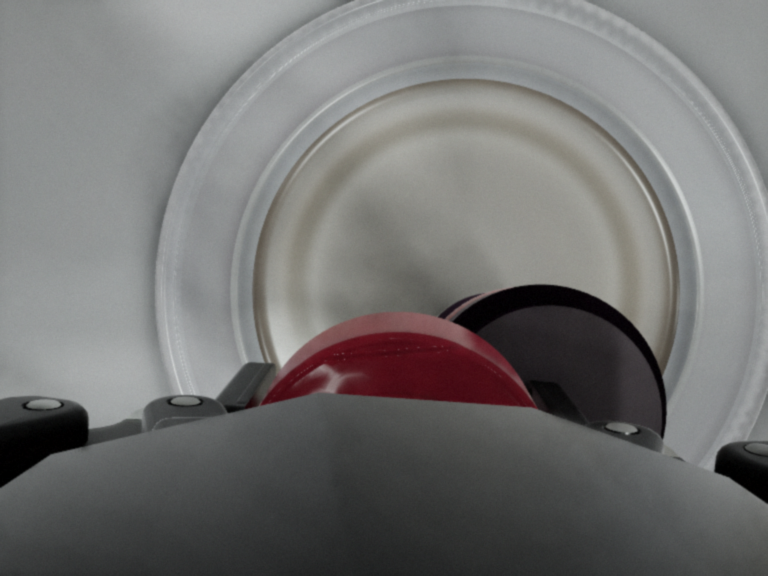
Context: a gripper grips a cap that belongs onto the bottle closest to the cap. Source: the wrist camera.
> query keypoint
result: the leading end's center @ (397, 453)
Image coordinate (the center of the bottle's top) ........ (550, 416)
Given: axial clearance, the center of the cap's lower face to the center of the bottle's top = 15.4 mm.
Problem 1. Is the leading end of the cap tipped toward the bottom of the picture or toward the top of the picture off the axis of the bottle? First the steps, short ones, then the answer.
Leading end at (397, 453)
10 mm back along its center line: (397, 472)
If it were straight, that would be at (396, 464)
The difference has a component of 7.9 px toward the bottom of the picture
At about 6.22 px/mm, that's 7.9 / 6.22 = 1.3 mm
Its rear end leans asin(1.3 / 10) = 7° that way, so its leading end points toward the top of the picture
=> up
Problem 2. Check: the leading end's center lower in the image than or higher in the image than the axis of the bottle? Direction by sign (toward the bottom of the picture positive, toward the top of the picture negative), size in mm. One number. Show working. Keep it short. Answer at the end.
Leading end at (397, 453), bottle at (550, 416)
Gap along the axis ≈ 15.4 mm
Pushed straight on, it lands at (398, 439)
Its miss has a component of 23.6 px toward the bottom of the picture
Scale that way ≈ 5.29 px/mm
Offset = 23.6 / 5.29 = 4.5 mm
=> +4.5
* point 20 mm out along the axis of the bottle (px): (569, 432)
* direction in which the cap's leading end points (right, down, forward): [0.02, -0.11, 0.99]
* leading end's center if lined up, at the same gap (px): (564, 428)
